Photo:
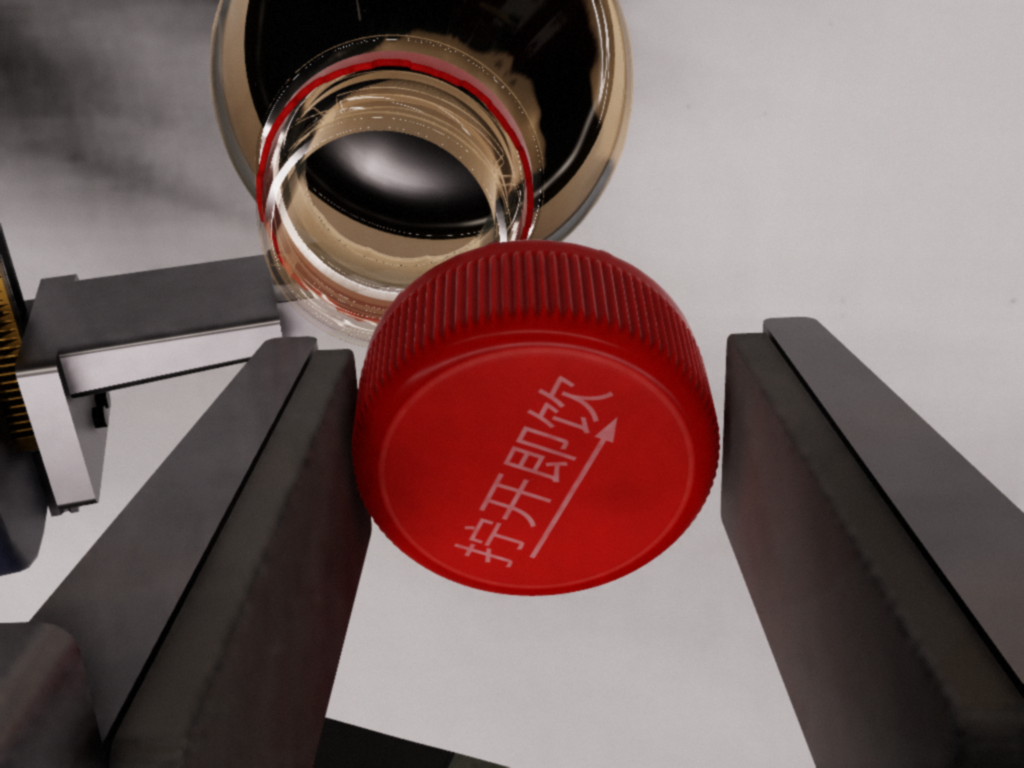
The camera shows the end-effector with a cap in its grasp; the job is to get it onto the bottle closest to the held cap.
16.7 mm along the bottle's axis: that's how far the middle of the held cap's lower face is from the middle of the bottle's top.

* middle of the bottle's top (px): (385, 240)
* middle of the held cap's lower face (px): (531, 386)
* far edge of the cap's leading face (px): (513, 510)
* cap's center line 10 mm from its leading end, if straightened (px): (535, 447)
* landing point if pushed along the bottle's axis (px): (527, 306)
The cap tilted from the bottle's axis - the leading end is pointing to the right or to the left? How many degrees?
left, 0.9°
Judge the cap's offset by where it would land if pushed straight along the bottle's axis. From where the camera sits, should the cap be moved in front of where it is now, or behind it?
in front
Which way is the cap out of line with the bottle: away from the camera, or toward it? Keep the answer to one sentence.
It is out of line away from the camera.
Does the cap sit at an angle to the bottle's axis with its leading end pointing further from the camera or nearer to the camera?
nearer
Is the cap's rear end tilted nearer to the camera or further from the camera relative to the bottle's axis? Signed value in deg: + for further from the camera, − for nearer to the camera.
5.8
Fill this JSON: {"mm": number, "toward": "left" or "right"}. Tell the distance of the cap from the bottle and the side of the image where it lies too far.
{"mm": 14.8, "toward": "right"}
